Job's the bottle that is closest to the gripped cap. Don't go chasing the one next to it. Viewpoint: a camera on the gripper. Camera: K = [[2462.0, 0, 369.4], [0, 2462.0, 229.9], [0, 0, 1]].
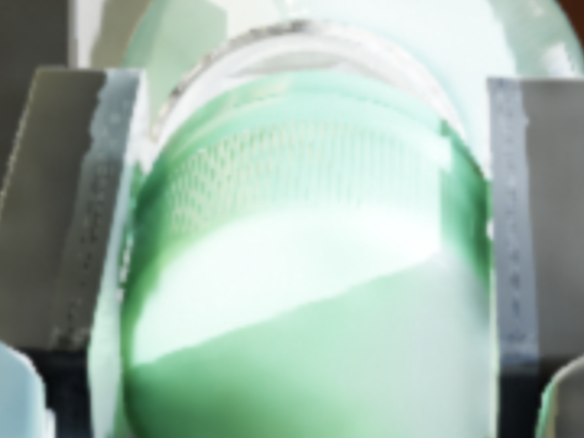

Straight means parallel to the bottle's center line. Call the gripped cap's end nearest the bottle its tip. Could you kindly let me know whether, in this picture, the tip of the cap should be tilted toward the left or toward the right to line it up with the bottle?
The tip should be tilted toward the right.
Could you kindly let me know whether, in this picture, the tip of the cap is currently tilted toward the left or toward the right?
The tip is tilted toward the left.
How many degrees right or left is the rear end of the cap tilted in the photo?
2° right.
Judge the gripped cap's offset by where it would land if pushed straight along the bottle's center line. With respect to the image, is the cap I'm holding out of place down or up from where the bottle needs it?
down
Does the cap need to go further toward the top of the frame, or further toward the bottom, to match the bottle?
Further toward the top
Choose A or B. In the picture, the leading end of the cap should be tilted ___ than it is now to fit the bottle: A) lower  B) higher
A
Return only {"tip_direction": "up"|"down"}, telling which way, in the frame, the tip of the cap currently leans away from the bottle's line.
{"tip_direction": "up"}
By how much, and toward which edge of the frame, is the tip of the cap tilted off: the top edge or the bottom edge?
25° toward the top edge
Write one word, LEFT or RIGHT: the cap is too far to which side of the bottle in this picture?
RIGHT
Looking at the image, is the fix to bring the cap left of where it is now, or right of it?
The fix is to bring it left.
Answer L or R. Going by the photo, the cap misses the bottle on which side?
R
